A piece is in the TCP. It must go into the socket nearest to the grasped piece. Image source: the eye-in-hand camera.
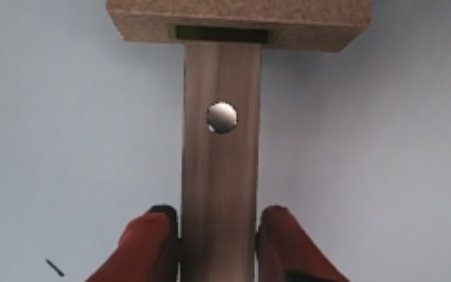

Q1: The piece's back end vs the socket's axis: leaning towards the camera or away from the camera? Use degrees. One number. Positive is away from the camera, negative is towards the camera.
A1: 7.2
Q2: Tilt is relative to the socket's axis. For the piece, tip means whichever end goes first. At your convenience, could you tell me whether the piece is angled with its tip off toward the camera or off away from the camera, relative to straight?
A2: Toward
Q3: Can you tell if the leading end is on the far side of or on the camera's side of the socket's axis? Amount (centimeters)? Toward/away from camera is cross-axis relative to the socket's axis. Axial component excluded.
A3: Far side, 0.34 cm
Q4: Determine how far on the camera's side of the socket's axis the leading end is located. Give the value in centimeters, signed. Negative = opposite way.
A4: -0.34
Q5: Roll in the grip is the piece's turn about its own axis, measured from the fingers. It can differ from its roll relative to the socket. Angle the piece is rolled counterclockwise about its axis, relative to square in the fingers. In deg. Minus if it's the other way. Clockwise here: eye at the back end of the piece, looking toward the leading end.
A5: -7.5
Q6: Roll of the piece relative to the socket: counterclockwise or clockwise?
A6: Clockwise
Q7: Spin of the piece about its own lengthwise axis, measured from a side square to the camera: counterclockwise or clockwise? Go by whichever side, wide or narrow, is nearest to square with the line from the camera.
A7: Clockwise
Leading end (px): (222, 42)
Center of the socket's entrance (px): (223, 34)
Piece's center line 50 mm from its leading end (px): (217, 249)
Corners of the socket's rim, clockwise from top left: (173, 24), (274, 30), (267, 43), (176, 39)
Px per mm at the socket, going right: 4.3
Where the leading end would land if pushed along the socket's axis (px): (222, 38)
